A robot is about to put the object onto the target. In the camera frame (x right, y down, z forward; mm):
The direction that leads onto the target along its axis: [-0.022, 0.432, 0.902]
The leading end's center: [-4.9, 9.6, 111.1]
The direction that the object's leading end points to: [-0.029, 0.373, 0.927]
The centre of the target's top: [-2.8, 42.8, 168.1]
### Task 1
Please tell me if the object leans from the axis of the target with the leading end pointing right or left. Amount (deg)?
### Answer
0 degrees
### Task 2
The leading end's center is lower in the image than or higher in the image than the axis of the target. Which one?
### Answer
higher
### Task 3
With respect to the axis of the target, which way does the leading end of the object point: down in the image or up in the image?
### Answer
up
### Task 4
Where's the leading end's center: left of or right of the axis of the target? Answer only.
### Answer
left
